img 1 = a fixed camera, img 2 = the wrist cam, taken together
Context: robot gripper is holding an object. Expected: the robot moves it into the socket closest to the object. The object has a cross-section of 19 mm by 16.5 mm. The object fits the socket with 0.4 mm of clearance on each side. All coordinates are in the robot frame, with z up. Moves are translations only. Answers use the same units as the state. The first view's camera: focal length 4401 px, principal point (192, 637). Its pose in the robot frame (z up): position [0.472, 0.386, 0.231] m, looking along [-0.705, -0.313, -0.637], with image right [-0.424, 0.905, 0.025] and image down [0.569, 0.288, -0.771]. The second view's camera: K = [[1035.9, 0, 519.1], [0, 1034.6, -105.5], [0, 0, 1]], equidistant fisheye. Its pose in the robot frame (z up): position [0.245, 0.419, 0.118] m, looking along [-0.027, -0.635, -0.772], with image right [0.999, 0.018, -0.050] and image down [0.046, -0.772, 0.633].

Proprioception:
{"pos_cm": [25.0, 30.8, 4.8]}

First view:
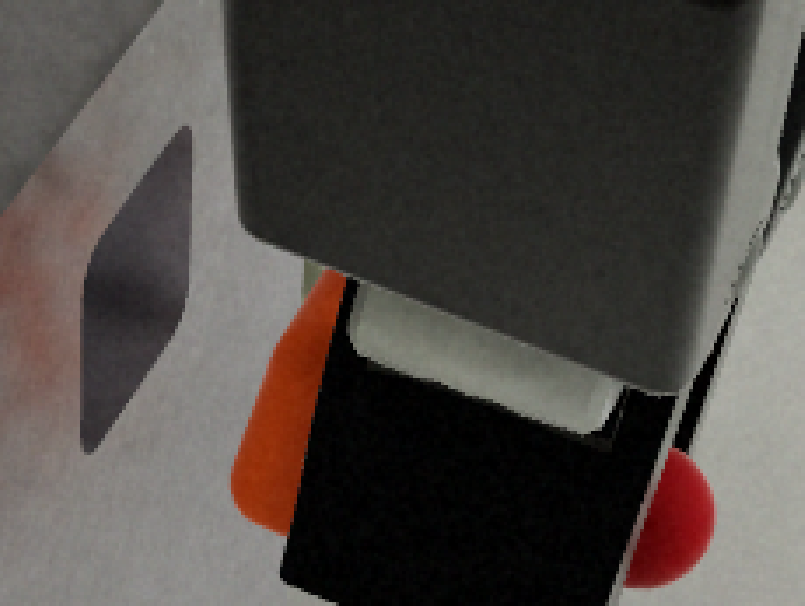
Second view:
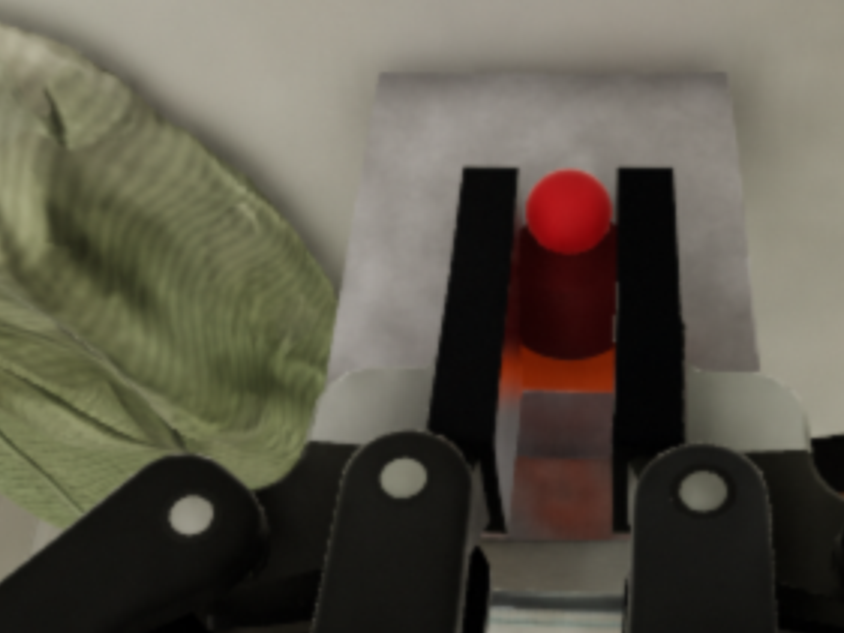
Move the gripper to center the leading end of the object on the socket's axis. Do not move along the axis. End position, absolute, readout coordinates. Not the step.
[25.0, 30.8, 5.1]

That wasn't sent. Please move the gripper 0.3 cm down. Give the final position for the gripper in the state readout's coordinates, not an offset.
[25.0, 30.8, 4.5]
